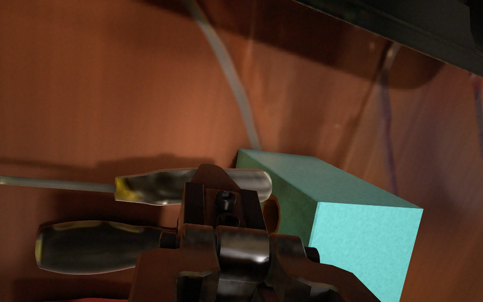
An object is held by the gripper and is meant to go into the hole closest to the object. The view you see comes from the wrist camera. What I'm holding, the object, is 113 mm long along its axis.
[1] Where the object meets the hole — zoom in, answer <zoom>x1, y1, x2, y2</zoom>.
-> <zoom>140, 90, 330, 280</zoom>
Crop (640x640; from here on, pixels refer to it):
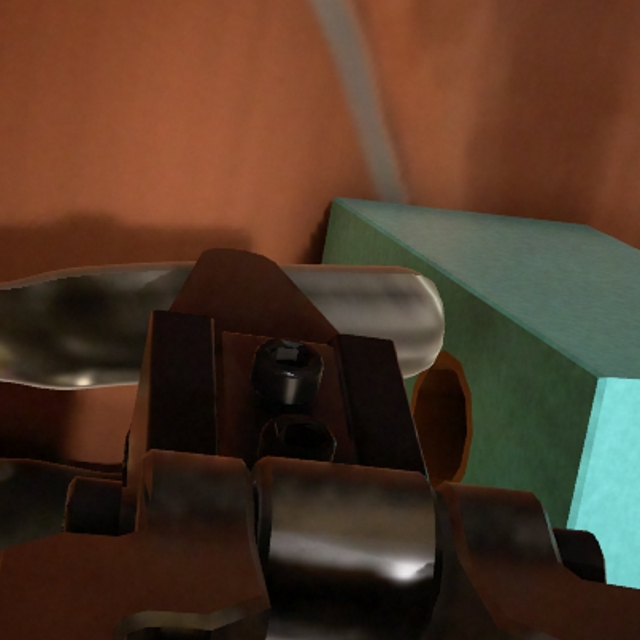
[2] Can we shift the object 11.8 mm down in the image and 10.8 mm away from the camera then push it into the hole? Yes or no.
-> No. Tilt the object's back end 3.5° up in the image, pivoting on its leading end. Then make that move, and slide it straight in.
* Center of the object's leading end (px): (429, 323)
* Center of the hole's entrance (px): (438, 426)
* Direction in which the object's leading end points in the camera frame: [0.92, 0.04, 0.39]
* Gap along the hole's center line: 7.1 mm
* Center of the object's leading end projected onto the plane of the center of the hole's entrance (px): (485, 327)
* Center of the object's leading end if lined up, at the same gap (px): (384, 423)
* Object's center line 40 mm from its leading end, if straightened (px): (75, 295)
